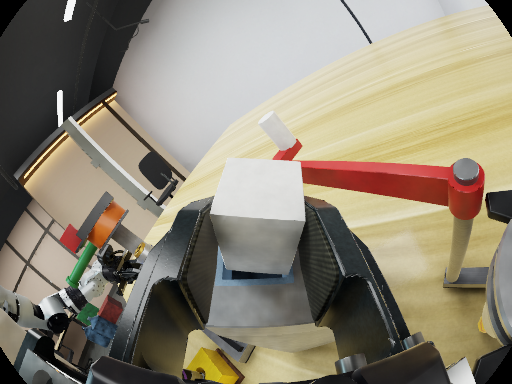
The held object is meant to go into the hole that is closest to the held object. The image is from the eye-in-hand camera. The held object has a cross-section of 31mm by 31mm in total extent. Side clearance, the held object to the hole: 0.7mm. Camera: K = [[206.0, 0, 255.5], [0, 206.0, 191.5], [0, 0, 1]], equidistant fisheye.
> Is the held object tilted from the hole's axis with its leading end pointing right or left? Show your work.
Leading end at (259, 246)
30 mm back along its center line: (260, 210)
If it were straight, that would be at (256, 208)
The difference has a component of 3.7 px right
At about 2.39 px/mm, that's 3.7 / 2.39 = 1.5 mm
Its rear end leans asin(1.5 / 30) = 3° that way, so its leading end points left
=> Left
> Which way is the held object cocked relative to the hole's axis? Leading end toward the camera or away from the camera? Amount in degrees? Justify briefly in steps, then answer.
If it were straight, the held object would be seen about 32° from end-on
It's seen about 30° from end-on
Its rear end leans 32 - 30 = 2° toward the camera, so its leading end points away from the camera
=> Away, 2 deg
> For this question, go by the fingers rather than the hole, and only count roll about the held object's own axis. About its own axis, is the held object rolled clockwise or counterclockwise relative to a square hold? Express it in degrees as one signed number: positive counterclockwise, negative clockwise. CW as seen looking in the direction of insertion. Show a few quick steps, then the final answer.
Across its leading end, its midline runs from (231, 243) to (289, 248)
Square in the fingers, that would run from (230, 246) to (288, 245)
So it's rolled about 7° clockwise
=> -7
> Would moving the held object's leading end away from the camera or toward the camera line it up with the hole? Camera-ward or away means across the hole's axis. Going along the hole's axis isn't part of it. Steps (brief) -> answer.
Leading end at (259, 246), hole at (253, 251)
Gap along the axis ≈ 2.5 mm
Pushed straight in, it lands at (260, 248)
Its miss has a component of 2.2 px away from the camera
Scale that way ≈ 1.58 px/mm
Offset = 2.2 / 1.58 = 1.4 mm
=> Toward
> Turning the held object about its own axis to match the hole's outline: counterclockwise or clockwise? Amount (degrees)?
Counterclockwise, 7 deg
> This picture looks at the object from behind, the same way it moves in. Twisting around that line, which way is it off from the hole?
Clockwise.
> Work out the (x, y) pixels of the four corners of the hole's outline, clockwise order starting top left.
(226, 228), (280, 226), (286, 277), (221, 279)
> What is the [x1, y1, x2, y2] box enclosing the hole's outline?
[221, 226, 286, 279]
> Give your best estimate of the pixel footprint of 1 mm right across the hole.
1.9
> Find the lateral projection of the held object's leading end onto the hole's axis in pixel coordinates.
(253, 249)
